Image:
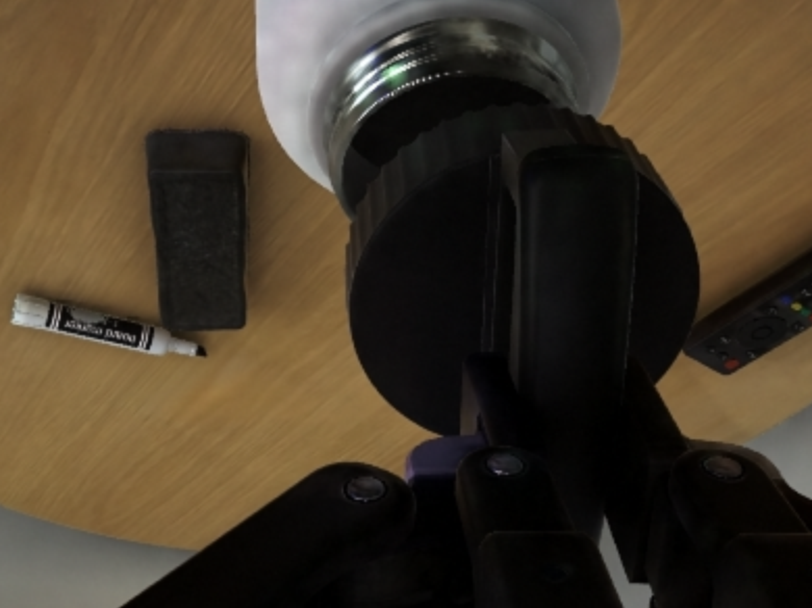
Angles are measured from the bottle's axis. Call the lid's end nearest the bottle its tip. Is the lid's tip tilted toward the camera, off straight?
No.
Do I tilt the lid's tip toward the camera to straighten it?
Yes.
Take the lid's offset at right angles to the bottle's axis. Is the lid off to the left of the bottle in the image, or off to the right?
It's off to the right.
